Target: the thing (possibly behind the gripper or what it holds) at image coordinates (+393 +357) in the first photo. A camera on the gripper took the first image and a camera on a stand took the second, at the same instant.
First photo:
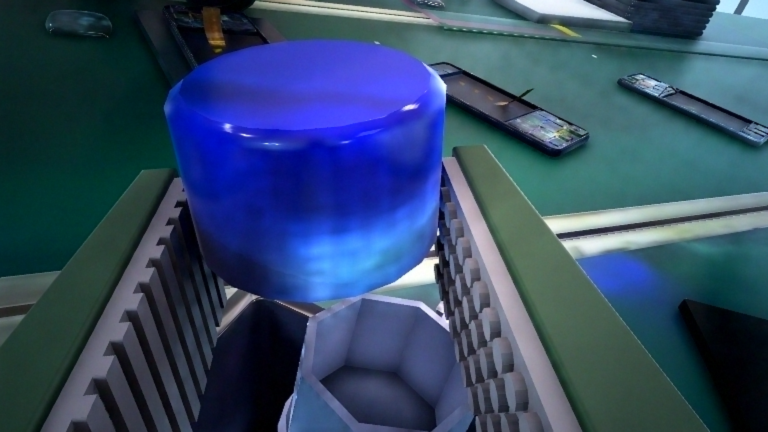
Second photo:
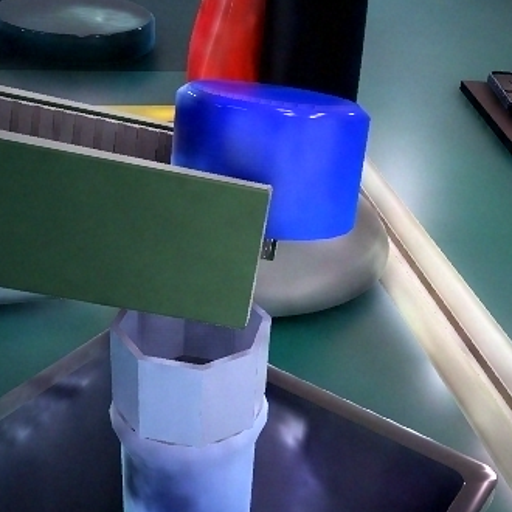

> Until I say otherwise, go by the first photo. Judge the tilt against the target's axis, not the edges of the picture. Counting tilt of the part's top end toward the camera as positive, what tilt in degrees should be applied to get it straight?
-1.9°
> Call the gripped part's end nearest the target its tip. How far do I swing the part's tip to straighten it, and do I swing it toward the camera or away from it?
1.9°, toward the camera
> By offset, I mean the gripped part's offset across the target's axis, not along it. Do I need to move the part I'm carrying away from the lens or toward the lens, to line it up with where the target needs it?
I need to move it toward the lens.
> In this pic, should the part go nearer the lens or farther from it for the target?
Nearer
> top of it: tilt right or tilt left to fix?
right
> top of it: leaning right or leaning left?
left
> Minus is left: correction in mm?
15.7 mm
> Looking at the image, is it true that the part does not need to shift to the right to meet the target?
No
